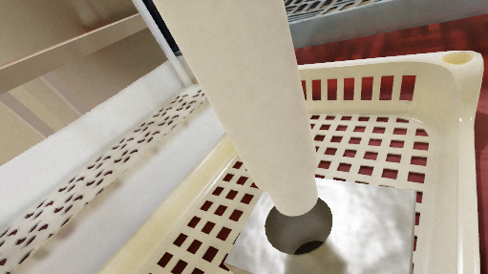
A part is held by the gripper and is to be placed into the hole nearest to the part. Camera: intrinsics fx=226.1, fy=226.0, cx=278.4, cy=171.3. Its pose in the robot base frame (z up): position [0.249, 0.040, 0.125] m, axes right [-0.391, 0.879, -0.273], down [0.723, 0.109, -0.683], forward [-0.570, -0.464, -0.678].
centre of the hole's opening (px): [297, 221]
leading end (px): [295, 196]
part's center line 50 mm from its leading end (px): [231, 27]
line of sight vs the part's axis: 39°
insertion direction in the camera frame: [0.27, 0.68, 0.68]
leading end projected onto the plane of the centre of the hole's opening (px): [303, 217]
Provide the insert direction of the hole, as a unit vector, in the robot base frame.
[0.00, 0.00, -1.00]
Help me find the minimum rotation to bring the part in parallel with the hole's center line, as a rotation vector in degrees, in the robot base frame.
[0, -1, 0]
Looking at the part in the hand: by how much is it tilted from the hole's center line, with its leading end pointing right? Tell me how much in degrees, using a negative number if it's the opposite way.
0
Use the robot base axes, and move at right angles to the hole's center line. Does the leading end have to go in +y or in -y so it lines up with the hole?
-y
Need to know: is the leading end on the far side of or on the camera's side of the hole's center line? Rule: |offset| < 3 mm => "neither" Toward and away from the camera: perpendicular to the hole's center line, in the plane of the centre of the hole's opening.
neither
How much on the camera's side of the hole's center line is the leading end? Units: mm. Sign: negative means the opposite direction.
-0.7
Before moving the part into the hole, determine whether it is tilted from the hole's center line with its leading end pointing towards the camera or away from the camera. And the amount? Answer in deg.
away, 1°
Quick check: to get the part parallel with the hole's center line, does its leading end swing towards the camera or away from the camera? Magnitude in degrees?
towards, 1°
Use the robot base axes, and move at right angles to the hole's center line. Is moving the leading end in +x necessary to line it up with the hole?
yes
